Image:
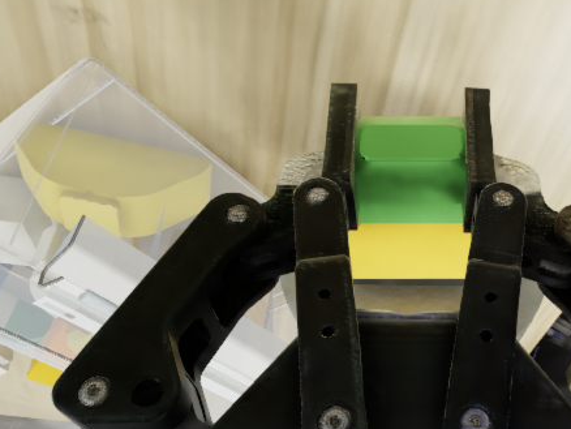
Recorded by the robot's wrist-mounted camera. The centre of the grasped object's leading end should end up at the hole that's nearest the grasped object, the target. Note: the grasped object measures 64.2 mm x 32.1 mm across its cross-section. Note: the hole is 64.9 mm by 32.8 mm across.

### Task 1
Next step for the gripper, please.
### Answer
Move the grasped object 2.9 mm away from the camera. Then slide it straight in.
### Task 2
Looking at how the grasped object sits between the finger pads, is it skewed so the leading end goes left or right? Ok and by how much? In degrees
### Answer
Right, 2 deg
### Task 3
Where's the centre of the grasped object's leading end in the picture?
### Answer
(414, 240)
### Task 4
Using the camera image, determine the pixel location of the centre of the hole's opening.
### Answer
(415, 247)
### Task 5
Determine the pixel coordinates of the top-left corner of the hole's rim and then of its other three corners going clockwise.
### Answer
(338, 210), (492, 213), (494, 286), (333, 284)
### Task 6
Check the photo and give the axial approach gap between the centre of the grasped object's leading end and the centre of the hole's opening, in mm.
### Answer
14.8 mm
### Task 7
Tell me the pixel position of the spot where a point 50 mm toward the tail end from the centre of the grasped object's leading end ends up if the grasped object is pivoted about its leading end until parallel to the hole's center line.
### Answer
(413, 177)
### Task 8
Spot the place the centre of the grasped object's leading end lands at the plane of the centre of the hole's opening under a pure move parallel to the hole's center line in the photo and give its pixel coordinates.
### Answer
(414, 254)
